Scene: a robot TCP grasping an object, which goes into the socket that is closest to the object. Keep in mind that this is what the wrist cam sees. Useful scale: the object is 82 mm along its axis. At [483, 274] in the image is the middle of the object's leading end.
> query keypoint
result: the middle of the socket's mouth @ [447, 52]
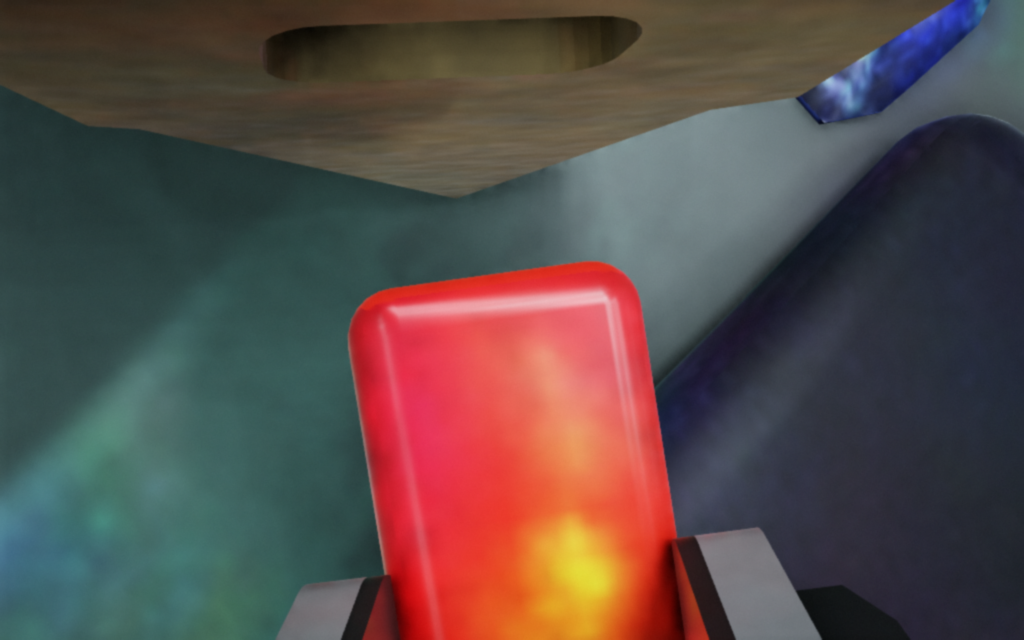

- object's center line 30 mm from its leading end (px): [539, 625]
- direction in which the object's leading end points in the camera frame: [-0.16, -0.99, -0.02]
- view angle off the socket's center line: 74.1 degrees
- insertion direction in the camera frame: [-0.05, -1.00, -0.02]
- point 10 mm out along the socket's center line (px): [454, 178]
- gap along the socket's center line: 17.6 mm
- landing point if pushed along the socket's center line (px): [472, 62]
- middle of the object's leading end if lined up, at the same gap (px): [459, 274]

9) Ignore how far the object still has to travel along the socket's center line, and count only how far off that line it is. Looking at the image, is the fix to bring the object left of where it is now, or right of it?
The fix is to bring it left.

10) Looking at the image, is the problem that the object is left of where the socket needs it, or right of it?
It's right of it.

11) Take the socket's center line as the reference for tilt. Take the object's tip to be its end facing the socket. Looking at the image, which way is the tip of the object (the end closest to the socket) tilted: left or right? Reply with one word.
left

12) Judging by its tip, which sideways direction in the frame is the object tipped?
Left

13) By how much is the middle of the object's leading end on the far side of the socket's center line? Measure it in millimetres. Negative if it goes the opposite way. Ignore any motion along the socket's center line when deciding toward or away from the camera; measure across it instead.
3.3

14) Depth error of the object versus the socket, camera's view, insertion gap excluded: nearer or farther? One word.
farther

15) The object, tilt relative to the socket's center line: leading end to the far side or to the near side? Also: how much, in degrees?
far side, 0.5 degrees
